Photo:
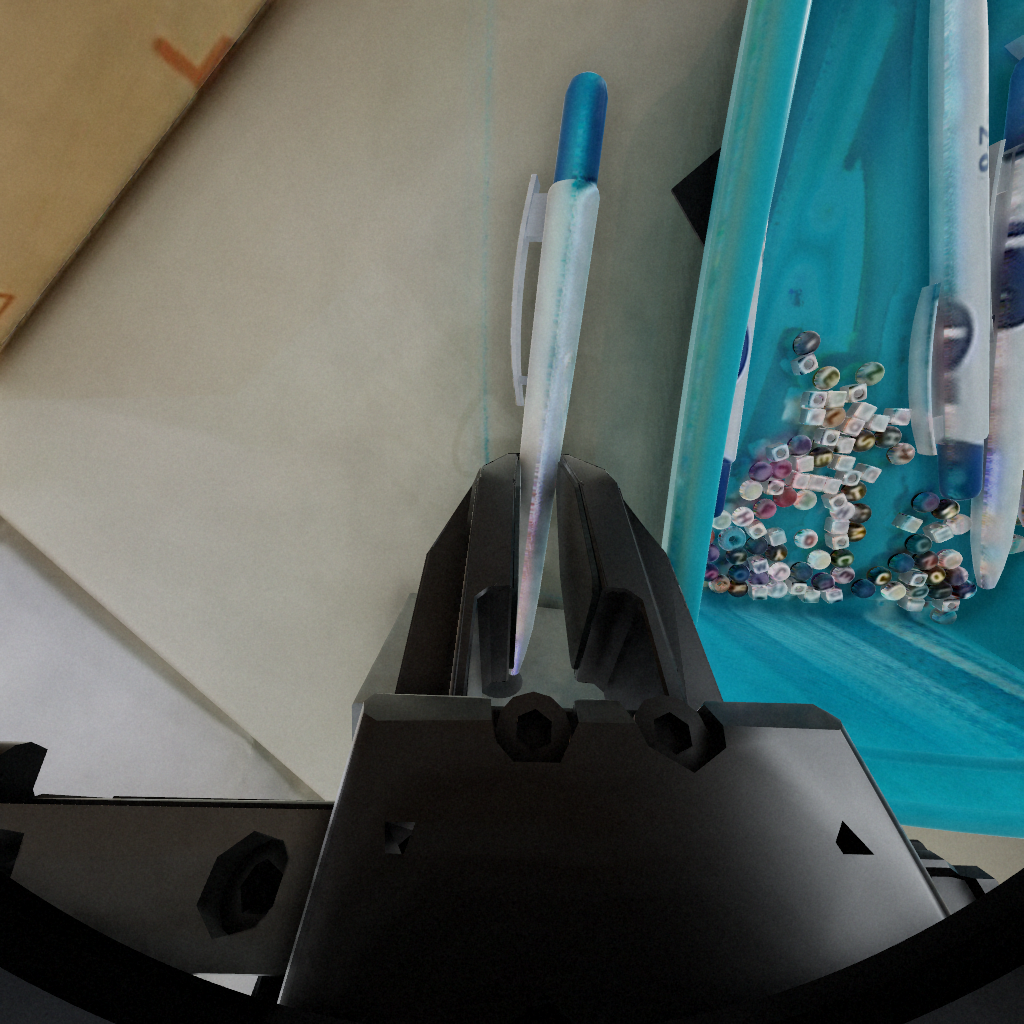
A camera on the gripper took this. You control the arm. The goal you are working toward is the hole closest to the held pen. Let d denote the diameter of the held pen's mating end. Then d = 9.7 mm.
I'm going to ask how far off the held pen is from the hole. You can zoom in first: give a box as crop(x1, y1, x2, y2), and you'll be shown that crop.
crop(460, 580, 590, 710)
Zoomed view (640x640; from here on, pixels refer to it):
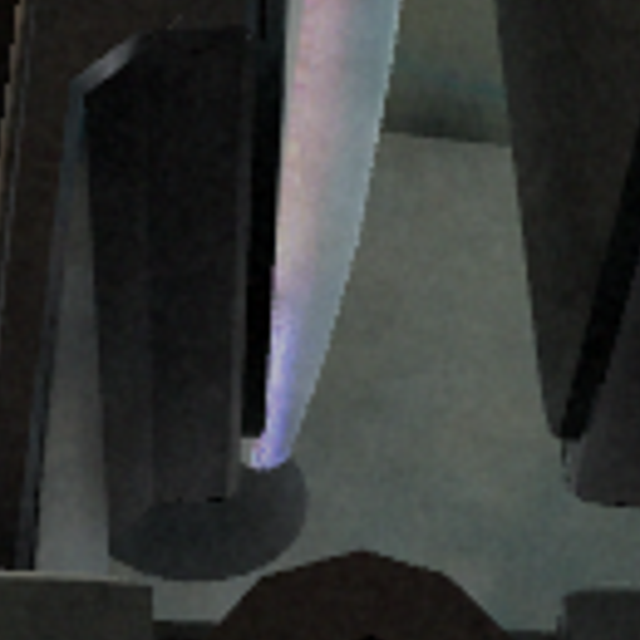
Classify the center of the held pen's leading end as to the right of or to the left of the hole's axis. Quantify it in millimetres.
4.1 mm right
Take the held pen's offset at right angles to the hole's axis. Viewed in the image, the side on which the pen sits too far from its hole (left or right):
Right
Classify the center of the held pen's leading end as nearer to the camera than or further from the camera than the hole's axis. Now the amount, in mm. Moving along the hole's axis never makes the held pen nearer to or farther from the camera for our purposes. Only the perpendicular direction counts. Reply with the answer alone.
3.8 mm further
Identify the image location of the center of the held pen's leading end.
(258, 455)
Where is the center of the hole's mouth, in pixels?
(186, 488)
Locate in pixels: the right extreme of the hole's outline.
(308, 507)
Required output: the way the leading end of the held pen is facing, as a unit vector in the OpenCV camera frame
[-0.10, 0.95, 0.30]
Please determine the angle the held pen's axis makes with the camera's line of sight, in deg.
51
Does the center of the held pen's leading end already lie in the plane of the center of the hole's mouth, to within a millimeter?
yes
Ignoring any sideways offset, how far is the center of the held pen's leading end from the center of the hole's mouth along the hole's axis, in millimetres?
0.0 mm
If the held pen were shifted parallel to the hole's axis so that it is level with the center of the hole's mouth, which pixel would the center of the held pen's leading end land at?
(258, 455)
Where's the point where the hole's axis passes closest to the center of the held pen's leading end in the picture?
(186, 488)
